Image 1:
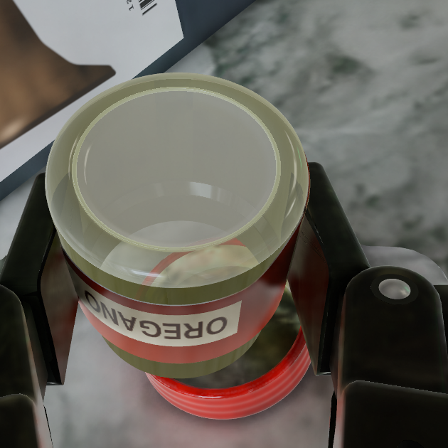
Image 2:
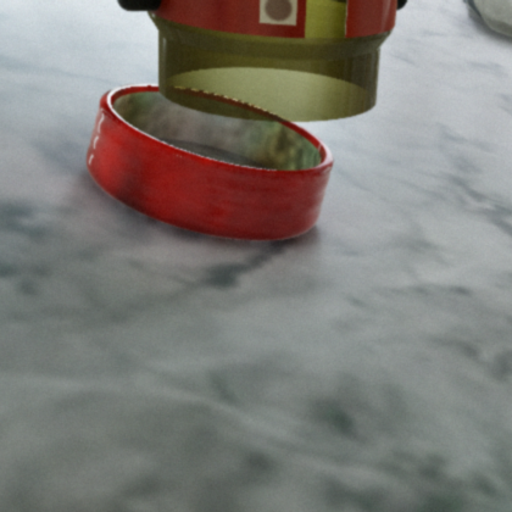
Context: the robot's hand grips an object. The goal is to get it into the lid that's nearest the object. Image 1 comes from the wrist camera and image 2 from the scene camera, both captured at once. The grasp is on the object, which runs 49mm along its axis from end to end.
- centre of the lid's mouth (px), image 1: (218, 309)
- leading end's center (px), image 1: (180, 294)
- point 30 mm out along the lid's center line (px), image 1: (193, 232)
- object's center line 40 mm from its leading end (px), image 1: (176, 190)
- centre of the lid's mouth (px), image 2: (221, 125)
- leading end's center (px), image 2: (269, 93)
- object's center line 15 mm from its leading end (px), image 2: (272, 11)
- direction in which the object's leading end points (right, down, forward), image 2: [-0.10, 0.92, 0.38]
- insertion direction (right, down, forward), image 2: [-0.31, 0.88, 0.35]
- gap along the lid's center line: 8 mm
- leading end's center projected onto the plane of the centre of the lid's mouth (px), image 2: (258, 131)
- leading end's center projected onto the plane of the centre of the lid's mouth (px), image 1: (187, 311)
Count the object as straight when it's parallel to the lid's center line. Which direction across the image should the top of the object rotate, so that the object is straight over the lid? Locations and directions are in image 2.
Right
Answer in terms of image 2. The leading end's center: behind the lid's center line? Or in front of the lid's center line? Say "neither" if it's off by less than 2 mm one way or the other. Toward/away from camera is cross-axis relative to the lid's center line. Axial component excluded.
behind
